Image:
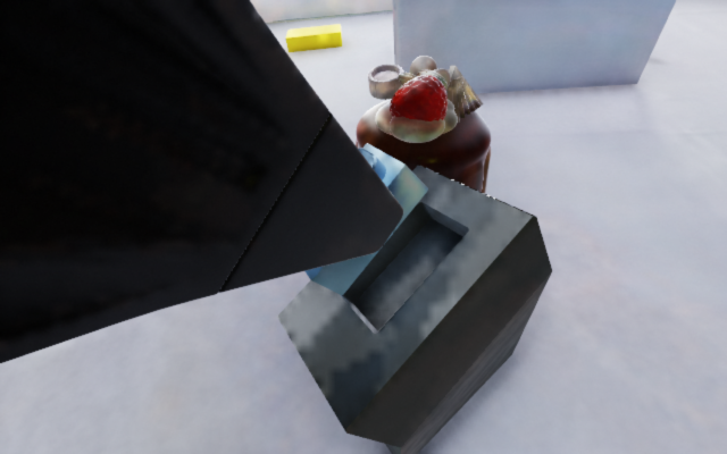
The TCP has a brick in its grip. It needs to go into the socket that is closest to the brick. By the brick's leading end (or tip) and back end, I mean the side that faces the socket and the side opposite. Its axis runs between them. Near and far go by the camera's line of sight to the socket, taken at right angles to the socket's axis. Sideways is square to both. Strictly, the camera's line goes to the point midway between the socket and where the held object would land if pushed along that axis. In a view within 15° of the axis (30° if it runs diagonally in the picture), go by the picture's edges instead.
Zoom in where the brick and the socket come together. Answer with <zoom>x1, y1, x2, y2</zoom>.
<zoom>260, 130, 510, 380</zoom>
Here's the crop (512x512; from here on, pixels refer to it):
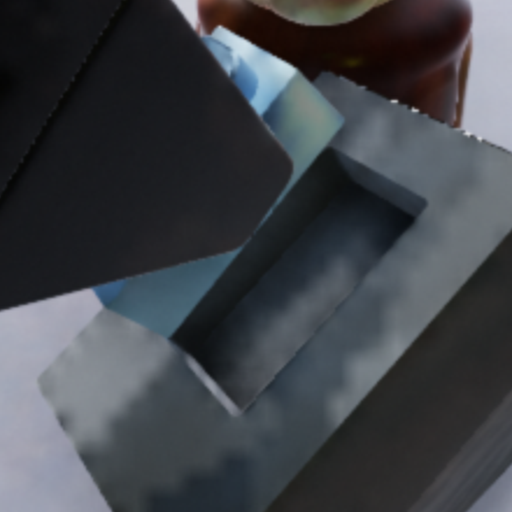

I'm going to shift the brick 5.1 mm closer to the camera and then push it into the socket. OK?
No. Tilt the brick's back end 8° right, pivoting on its leading end. Twist it 3° counterclockwise, as seen from its back end. Then make that move, and push it straight in.

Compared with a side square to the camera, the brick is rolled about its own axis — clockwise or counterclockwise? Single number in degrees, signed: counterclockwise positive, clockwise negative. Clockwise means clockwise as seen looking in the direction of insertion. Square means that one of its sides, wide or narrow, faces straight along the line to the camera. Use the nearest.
-4

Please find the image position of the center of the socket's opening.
(286, 270)

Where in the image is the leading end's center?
(219, 198)

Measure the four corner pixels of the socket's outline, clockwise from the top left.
(328, 144), (431, 202), (236, 419), (157, 330)

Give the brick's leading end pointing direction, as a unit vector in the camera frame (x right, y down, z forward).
[0.60, 0.43, 0.68]

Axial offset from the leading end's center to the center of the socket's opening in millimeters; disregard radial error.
12.0 mm

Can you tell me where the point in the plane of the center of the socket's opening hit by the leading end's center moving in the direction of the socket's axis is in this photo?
(264, 247)
